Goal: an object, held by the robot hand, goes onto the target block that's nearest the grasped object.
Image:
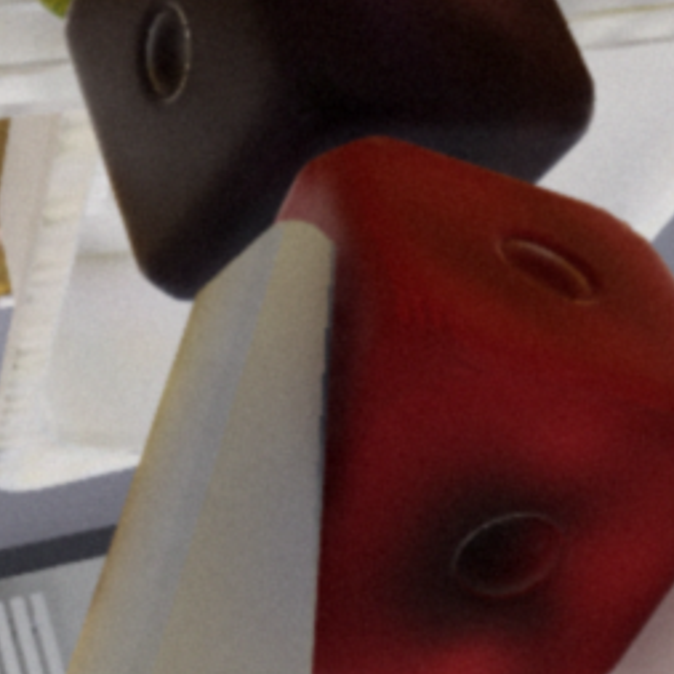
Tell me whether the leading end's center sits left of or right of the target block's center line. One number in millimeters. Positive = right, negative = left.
-0.6
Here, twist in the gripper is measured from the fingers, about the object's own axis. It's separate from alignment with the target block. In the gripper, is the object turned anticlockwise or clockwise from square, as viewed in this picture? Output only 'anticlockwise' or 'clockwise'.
clockwise
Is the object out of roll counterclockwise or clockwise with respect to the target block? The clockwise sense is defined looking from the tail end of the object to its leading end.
Clockwise
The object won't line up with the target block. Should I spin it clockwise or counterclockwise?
Spin it 2° counterclockwise.
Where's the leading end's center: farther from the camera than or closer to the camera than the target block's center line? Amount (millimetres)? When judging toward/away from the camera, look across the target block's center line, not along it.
4.0 mm closer
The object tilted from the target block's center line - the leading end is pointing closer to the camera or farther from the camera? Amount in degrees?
28° farther
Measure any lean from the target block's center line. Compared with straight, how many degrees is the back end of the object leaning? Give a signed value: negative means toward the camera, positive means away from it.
-28°
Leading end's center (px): (410, 310)
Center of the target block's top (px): (381, 217)
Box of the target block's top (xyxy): [152, 99, 611, 311]
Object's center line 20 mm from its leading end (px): (467, 451)
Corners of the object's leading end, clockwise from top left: (322, 106), (641, 213), (482, 476), (176, 408)
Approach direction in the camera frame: [-0.35, -0.87, 0.35]
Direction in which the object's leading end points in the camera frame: [-0.28, -0.59, 0.75]
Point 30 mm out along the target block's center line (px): (489, 498)
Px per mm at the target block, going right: 10.5
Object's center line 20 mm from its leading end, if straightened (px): (486, 509)
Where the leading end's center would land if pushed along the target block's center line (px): (368, 200)
